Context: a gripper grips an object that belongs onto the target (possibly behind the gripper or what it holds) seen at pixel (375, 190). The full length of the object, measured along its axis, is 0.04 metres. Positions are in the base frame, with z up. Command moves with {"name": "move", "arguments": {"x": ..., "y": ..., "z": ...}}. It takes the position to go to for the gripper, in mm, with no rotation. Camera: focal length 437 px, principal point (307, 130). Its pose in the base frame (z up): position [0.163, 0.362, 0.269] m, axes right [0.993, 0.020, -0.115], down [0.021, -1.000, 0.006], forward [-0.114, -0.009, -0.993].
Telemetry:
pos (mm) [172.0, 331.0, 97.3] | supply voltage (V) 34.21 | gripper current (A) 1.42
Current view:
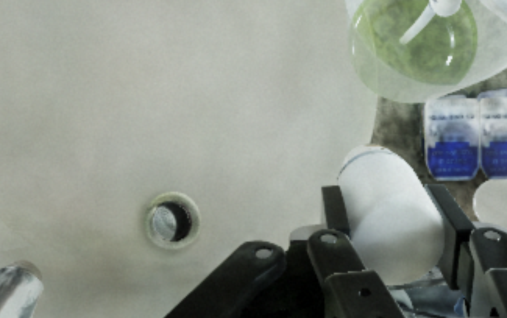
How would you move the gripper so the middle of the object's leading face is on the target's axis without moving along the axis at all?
{"name": "move", "arguments": {"x": 172.0, "y": 330.9, "z": 97.3}}

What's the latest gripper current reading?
1.42 A
